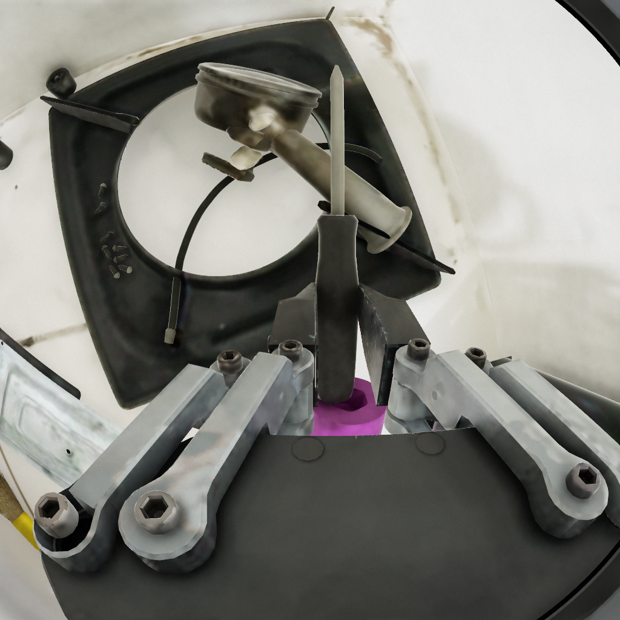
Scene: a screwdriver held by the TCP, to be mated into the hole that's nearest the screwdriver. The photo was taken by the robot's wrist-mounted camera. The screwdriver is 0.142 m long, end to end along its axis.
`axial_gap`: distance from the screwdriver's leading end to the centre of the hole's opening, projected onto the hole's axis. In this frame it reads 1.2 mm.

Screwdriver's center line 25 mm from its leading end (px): (335, 347)
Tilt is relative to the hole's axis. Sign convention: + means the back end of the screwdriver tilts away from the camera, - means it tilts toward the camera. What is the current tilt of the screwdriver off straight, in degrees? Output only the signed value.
+3
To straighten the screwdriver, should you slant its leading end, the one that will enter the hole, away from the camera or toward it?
away
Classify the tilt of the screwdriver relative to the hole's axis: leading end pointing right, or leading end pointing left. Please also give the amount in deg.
3 degrees right
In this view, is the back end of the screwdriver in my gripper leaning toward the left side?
Yes
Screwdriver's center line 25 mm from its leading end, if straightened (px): (338, 348)
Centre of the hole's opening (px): (347, 398)
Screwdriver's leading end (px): (333, 395)
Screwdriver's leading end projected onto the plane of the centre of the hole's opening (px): (333, 397)
